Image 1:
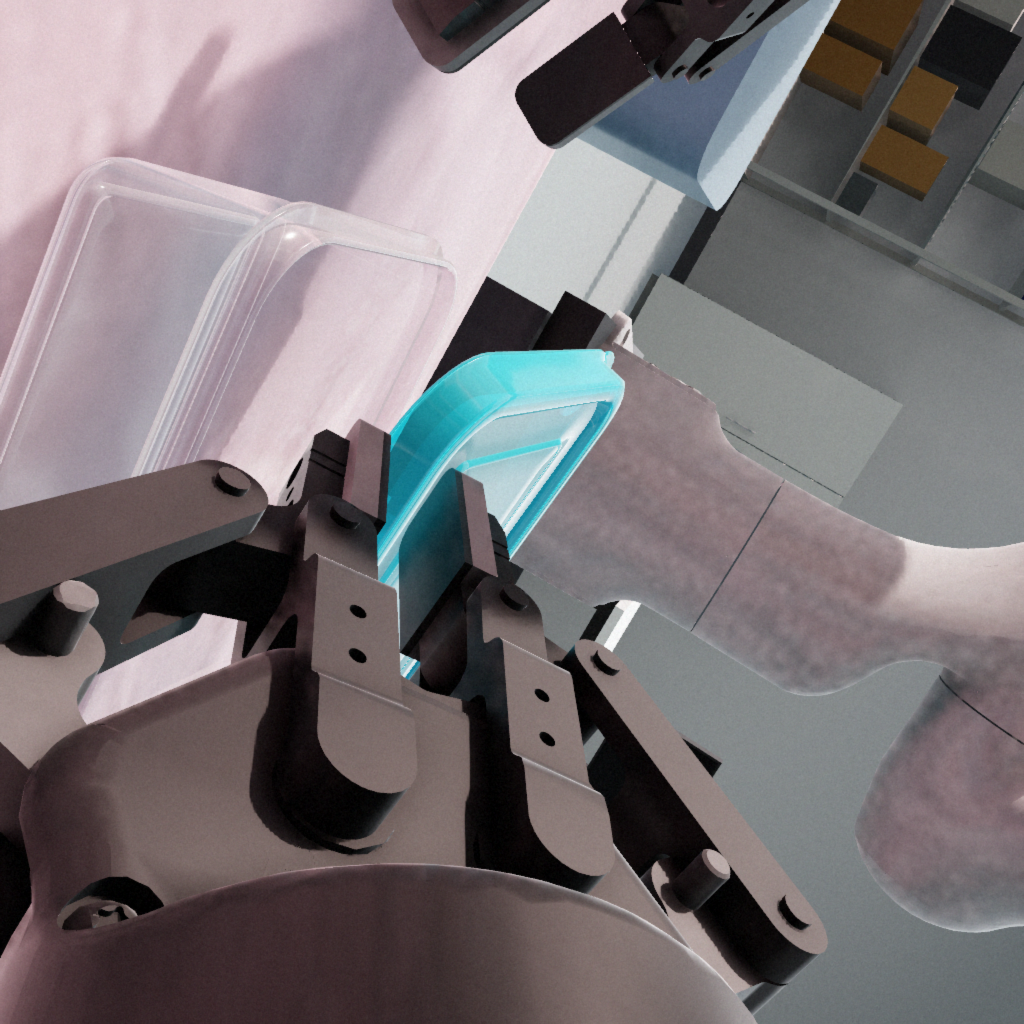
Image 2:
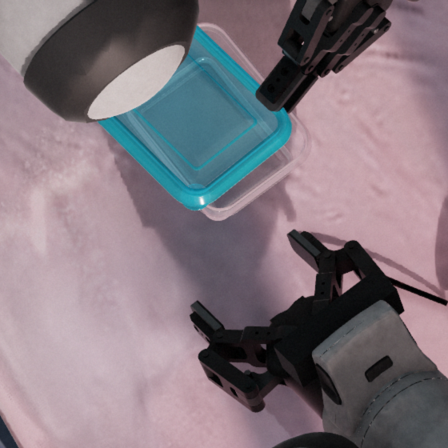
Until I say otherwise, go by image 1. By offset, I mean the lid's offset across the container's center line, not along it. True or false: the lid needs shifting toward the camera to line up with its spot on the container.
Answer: True
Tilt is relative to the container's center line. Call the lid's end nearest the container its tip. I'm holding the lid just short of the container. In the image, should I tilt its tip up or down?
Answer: Down
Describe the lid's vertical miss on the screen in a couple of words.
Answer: Too far down
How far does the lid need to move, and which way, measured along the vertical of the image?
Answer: 0.9 mm toward the top
